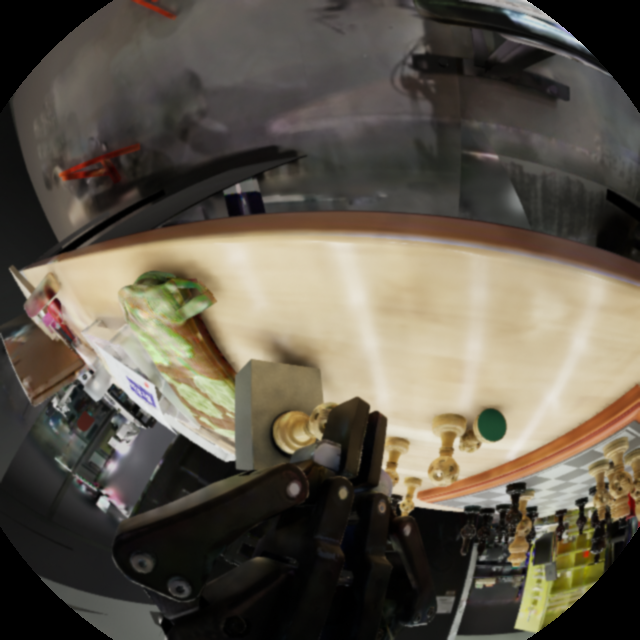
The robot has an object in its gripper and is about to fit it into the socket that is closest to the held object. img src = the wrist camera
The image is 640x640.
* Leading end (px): (292,433)
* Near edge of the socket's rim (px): (272,440)
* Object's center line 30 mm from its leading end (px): (317,426)
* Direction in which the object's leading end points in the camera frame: [-0.56, 0.47, 0.68]
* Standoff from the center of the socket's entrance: 2.5 mm
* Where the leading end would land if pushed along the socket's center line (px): (291,433)

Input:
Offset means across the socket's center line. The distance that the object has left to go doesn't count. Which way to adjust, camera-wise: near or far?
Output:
Far.

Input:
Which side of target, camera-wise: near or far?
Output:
Near.
